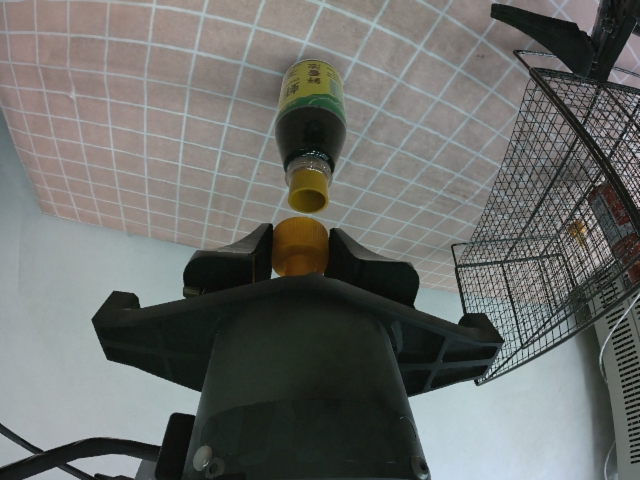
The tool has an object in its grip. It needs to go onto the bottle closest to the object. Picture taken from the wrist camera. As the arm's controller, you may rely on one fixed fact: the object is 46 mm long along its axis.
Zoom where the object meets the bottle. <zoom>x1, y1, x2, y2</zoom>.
<zoom>220, 140, 390, 310</zoom>
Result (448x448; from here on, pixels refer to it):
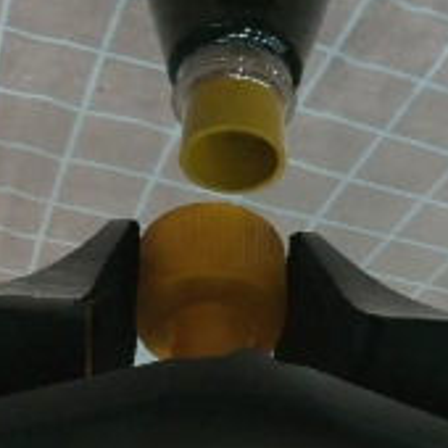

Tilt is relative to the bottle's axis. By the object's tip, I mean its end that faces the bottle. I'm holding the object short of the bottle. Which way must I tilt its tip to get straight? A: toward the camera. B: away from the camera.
A

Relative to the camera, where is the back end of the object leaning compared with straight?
Toward the camera

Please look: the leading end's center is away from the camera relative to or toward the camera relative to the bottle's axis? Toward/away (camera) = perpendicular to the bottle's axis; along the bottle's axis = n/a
toward

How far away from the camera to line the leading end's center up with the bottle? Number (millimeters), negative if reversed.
4
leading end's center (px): (211, 257)
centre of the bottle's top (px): (232, 161)
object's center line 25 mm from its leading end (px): (209, 349)
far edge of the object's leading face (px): (210, 308)
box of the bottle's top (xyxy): [178, 124, 286, 194]
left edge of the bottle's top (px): (178, 159)
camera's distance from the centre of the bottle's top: 20.0 cm
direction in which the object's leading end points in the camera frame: [-0.03, -0.69, 0.72]
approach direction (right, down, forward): [0.00, -0.83, 0.55]
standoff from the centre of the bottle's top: 30 mm
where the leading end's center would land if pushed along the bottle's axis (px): (216, 148)
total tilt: 13°
